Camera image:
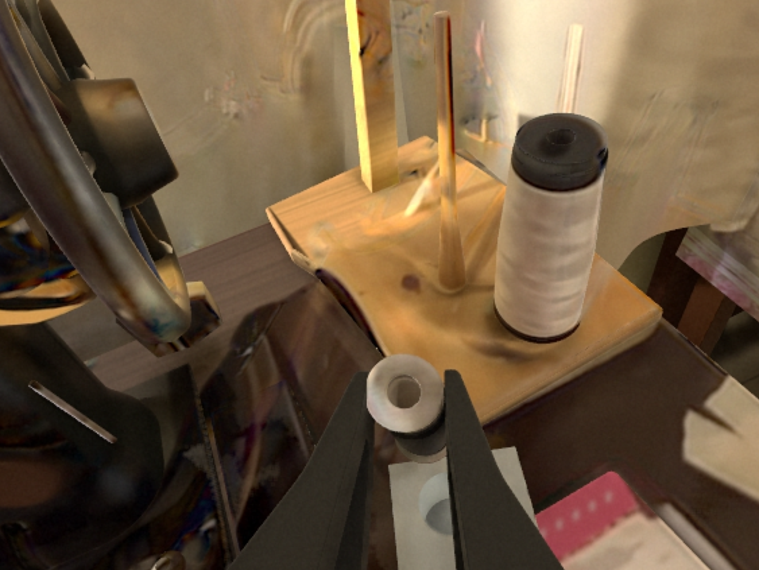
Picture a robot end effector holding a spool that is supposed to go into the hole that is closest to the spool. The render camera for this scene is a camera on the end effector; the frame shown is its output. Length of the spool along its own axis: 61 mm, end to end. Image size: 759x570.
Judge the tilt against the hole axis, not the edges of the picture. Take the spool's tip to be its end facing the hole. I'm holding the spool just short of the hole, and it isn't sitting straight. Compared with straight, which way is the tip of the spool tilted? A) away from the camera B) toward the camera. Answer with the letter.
A
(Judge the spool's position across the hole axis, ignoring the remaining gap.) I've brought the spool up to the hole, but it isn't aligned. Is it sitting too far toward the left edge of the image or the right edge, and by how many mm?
The left edge, 5.3 mm
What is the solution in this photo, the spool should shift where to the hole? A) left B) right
B
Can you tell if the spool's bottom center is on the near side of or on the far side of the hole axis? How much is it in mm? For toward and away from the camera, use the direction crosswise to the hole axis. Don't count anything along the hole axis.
Far side, 10.0 mm
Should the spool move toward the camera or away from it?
toward
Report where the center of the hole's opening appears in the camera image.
(451, 502)
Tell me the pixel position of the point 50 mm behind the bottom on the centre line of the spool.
(407, 403)
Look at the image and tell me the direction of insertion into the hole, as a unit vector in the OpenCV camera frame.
[0.15, 0.69, 0.71]
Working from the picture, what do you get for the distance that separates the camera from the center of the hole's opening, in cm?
20.3 cm
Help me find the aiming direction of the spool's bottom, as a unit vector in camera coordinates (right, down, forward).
[0.16, 0.40, 0.90]
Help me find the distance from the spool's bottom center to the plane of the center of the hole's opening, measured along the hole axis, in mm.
35.3 mm
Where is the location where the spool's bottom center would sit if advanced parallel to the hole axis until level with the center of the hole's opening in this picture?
(432, 477)
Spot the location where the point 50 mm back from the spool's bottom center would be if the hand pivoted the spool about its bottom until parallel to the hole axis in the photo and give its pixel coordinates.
(408, 340)
